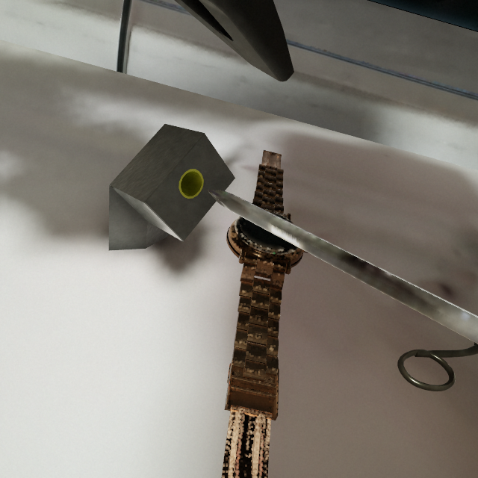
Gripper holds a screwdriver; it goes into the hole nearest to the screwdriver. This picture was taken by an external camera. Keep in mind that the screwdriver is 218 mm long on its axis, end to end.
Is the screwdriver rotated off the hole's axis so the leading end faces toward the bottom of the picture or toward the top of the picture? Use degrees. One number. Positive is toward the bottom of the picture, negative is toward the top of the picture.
-4
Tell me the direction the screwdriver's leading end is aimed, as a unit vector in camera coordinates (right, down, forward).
[-0.67, -0.40, 0.62]
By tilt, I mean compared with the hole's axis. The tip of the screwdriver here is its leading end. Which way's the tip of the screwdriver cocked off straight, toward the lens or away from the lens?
Toward
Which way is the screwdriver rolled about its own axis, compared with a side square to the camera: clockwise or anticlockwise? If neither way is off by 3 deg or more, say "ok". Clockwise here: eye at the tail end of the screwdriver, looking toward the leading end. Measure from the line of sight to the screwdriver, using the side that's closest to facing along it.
clockwise
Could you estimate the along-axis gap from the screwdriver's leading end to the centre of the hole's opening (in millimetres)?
10.6
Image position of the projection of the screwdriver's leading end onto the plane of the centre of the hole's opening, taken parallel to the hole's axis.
(191, 183)
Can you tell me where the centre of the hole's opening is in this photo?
(191, 183)
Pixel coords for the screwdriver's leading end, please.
(208, 190)
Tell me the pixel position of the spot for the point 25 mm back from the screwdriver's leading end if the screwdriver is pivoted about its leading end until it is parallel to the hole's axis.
(256, 209)
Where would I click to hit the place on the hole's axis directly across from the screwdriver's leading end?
(208, 190)
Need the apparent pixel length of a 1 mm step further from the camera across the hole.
2.1
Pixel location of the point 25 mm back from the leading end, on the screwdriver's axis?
(256, 215)
